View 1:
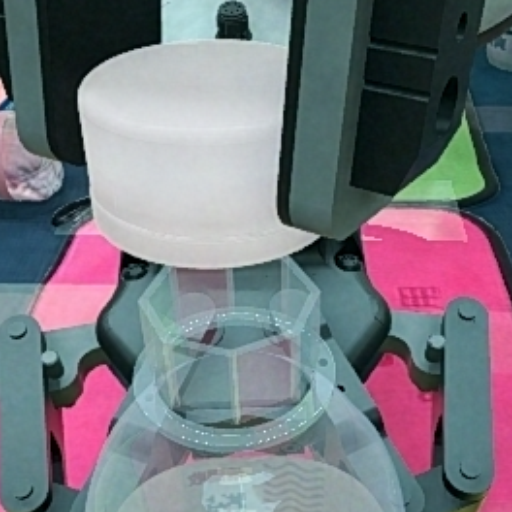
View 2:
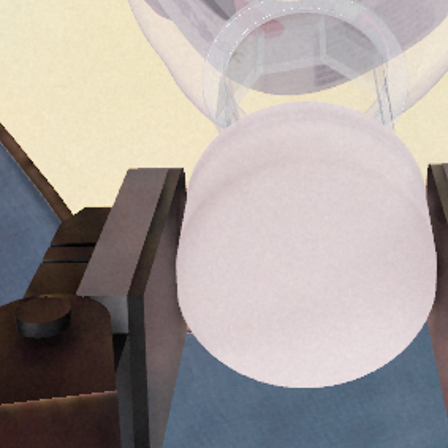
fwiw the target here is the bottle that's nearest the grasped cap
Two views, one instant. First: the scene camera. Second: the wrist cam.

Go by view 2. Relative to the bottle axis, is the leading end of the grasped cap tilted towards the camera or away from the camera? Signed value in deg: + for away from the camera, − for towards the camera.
3

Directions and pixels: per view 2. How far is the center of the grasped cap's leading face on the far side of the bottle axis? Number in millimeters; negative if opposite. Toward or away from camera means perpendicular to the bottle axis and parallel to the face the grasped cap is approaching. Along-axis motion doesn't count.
1.5

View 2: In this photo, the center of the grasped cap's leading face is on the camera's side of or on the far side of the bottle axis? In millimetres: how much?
1.5 mm to the far side

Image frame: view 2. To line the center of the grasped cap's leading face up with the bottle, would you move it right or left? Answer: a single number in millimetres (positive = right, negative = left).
0.1
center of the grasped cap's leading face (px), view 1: (216, 203)
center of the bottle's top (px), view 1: (229, 295)
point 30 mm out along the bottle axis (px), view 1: (216, 101)
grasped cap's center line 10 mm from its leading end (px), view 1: (212, 132)
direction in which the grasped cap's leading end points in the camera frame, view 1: [0.00, 0.80, 0.59]
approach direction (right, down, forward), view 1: [0.02, 0.78, 0.63]
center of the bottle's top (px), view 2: (307, 135)
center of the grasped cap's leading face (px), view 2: (306, 209)
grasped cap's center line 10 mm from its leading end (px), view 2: (307, 252)
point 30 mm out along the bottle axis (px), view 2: (308, 263)
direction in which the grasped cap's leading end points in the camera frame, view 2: [-0.04, -0.36, 0.93]
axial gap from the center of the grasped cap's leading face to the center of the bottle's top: 16.3 mm
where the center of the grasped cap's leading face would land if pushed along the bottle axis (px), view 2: (306, 145)
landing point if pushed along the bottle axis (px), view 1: (223, 300)

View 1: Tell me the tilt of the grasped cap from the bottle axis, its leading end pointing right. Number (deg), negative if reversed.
-1

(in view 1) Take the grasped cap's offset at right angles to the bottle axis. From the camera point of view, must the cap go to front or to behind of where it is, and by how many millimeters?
To behind, 1.2 mm
